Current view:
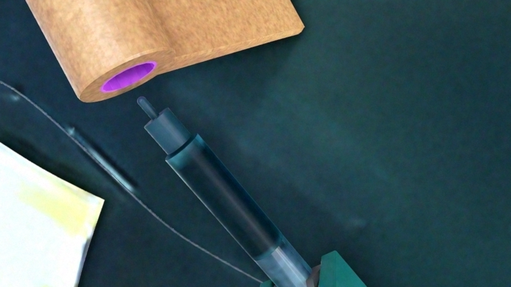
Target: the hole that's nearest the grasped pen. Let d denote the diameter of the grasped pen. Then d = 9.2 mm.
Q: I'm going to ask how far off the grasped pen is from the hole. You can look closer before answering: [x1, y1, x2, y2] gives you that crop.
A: [70, 17, 340, 287]
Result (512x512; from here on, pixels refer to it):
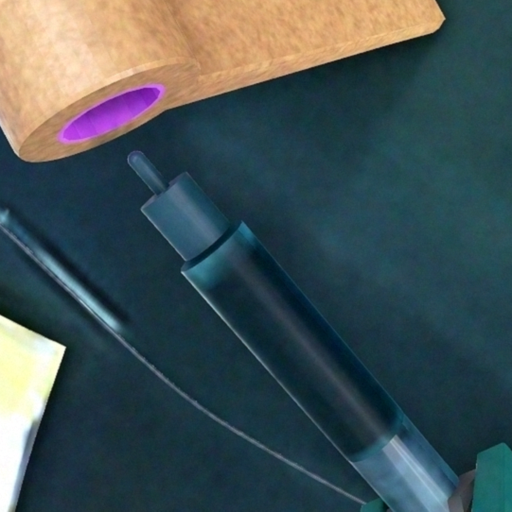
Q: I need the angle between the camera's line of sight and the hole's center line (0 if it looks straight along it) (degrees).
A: 75°
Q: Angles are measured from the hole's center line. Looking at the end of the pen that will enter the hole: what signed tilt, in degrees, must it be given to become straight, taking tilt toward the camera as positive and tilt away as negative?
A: -14°
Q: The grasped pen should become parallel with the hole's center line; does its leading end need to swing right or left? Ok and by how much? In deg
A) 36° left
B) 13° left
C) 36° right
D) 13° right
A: D
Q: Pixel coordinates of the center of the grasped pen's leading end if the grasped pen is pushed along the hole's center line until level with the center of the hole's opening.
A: (112, 119)
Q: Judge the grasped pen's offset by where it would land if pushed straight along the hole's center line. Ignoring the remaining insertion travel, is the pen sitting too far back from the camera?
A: Yes.
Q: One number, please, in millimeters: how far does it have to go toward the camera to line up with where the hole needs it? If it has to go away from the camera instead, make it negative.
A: +2.0 mm
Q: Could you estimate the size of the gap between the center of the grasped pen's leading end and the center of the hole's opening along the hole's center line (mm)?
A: 4.3 mm
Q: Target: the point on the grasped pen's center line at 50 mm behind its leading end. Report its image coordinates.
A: (396, 460)
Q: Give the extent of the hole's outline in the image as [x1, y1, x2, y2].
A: [63, 87, 160, 139]
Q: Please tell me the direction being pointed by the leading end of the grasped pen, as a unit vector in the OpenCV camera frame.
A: [-0.61, -0.75, -0.26]
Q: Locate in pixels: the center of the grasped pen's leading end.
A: (130, 152)
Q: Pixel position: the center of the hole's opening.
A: (112, 114)
